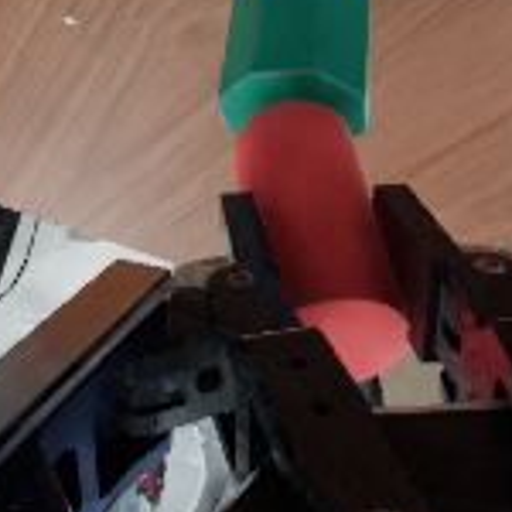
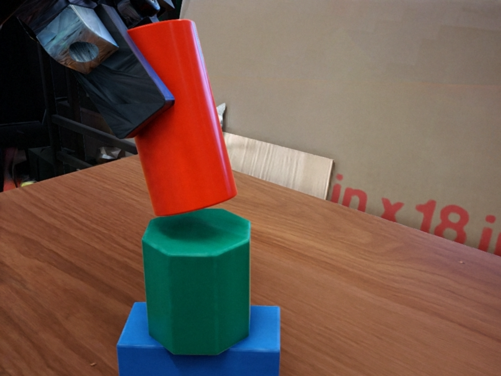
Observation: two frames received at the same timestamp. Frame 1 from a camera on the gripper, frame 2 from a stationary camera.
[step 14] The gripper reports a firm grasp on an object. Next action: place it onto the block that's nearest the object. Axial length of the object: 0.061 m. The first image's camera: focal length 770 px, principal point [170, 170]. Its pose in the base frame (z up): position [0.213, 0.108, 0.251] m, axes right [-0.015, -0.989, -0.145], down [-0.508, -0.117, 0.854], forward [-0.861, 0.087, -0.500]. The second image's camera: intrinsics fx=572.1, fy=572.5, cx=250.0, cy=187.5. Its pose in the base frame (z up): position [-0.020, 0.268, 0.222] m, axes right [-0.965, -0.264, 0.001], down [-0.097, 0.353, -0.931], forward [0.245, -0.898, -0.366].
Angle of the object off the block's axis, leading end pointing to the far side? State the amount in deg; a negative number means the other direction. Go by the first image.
17
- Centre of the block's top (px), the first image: [292, 116]
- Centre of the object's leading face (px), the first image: [291, 146]
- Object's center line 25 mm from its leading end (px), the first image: [306, 216]
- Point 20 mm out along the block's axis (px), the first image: [287, 183]
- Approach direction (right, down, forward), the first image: [0.14, -0.85, 0.50]
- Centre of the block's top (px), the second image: [197, 228]
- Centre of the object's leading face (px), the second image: [196, 204]
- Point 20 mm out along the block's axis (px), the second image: [195, 175]
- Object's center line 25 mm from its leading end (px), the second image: [178, 135]
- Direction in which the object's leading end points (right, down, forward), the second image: [0.24, 0.96, 0.12]
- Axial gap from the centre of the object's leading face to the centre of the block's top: 9.1 mm
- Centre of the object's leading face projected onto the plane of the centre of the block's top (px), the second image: [197, 228]
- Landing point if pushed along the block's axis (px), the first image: [293, 116]
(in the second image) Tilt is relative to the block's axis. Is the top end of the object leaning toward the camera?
No
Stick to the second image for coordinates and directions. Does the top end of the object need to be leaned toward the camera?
Yes
